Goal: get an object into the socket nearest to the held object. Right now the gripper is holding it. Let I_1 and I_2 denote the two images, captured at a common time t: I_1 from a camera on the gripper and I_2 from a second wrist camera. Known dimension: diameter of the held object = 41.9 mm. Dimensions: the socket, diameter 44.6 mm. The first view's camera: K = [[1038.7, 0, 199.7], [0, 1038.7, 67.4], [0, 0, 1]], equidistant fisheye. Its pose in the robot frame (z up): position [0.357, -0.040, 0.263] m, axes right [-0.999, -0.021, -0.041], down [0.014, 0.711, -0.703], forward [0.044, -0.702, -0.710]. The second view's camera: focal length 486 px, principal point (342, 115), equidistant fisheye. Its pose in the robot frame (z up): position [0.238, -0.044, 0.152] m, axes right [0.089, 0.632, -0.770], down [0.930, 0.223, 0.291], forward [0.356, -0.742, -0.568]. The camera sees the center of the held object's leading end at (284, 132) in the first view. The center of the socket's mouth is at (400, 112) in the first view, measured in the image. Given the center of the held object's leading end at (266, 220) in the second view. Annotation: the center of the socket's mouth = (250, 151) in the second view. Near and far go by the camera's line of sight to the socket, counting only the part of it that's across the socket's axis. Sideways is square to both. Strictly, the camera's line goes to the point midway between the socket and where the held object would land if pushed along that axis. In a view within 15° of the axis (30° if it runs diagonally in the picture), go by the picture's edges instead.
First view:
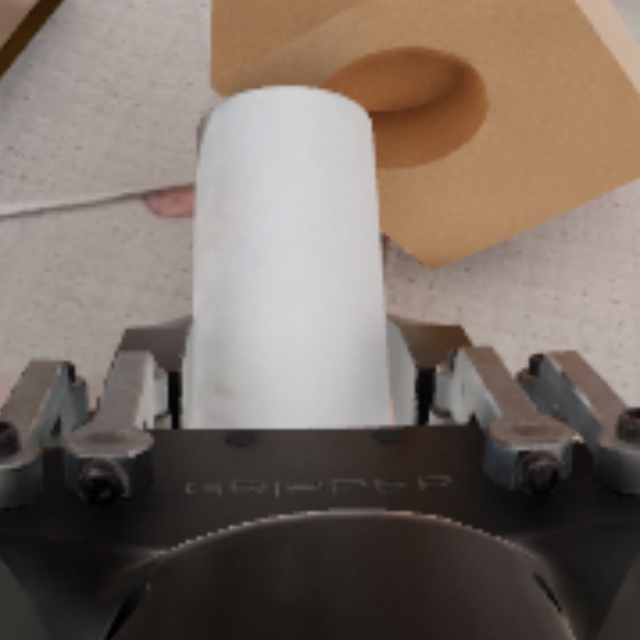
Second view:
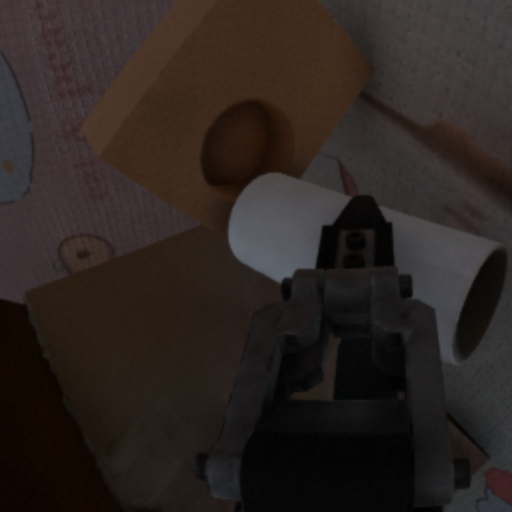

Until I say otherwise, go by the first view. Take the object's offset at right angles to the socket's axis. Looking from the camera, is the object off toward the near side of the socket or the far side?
Near side

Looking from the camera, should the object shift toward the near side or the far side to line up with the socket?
Far side

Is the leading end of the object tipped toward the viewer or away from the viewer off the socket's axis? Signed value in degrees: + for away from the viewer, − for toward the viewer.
-12

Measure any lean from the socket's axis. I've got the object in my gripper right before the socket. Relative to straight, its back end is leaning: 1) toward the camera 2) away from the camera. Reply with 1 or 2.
2
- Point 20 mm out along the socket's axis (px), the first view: (409, 175)
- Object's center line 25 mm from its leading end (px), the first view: (286, 228)
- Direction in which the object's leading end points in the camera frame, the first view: [0.01, -0.84, 0.54]
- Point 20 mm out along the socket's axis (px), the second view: (275, 166)
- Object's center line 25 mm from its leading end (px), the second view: (309, 238)
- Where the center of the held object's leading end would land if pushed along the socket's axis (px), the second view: (257, 213)
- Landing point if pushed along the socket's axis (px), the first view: (283, 108)
